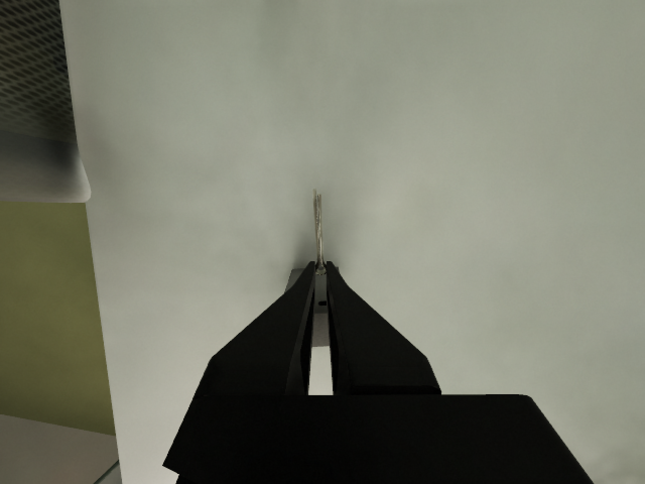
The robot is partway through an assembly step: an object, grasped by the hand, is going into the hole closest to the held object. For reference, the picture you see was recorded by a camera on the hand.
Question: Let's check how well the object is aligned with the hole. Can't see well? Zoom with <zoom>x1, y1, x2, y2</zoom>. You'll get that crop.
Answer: <zoom>260, 210, 390, 340</zoom>
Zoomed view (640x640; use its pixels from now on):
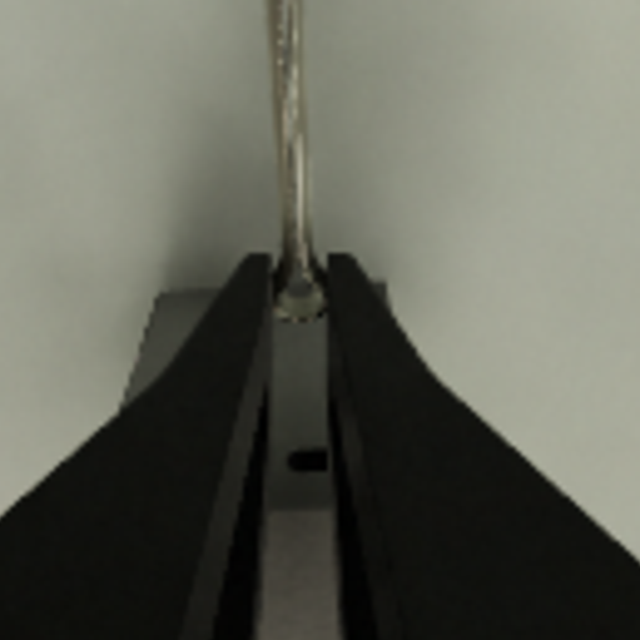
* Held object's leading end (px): [300, 318]
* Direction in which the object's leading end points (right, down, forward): [0.03, 0.85, 0.53]

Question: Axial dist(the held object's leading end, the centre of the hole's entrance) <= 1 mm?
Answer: No
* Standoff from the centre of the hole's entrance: 19.4 mm
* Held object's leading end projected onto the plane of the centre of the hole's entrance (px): [309, 452]

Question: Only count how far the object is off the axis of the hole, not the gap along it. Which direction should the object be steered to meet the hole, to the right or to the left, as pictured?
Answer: It should be steered to the right.

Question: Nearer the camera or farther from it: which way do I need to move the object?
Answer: Nearer the camera.

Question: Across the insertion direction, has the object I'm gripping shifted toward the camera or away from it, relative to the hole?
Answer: It has shifted away from the camera.

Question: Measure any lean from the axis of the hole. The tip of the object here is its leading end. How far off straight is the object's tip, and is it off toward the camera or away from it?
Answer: 14°, away from the camera

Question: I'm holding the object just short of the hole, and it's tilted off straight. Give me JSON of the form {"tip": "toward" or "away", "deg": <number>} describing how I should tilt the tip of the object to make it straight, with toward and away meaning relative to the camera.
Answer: {"tip": "toward", "deg": 14}
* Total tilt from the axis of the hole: 14°
